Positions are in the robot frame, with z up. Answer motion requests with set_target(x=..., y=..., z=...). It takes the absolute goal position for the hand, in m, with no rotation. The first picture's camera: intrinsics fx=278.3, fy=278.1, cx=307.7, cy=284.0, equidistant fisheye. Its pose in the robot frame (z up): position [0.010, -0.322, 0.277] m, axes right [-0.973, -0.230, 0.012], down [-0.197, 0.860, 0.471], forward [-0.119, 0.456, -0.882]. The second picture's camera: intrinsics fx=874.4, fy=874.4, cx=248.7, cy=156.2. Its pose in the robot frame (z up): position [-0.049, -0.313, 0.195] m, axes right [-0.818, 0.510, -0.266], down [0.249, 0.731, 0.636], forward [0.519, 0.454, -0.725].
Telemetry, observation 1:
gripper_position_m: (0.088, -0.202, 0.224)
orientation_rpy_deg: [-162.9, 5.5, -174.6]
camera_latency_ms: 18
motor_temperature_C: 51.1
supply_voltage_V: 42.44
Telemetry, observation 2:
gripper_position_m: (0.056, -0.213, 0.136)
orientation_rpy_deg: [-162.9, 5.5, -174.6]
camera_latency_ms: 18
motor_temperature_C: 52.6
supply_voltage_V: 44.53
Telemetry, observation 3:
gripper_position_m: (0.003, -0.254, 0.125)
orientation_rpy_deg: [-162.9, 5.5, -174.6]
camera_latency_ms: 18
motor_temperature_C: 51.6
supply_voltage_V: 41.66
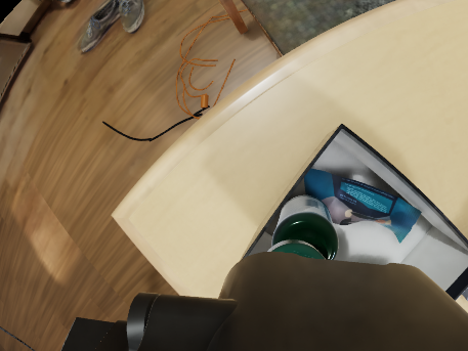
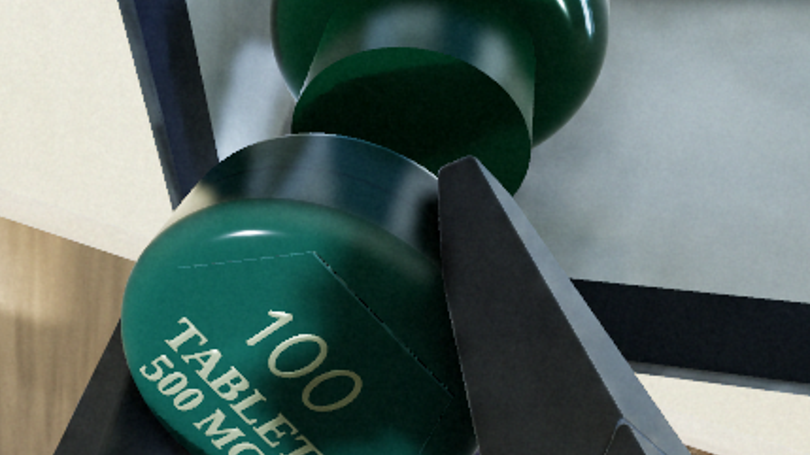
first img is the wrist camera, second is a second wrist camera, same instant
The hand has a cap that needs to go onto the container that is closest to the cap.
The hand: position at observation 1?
(0.088, -0.202, 0.224)
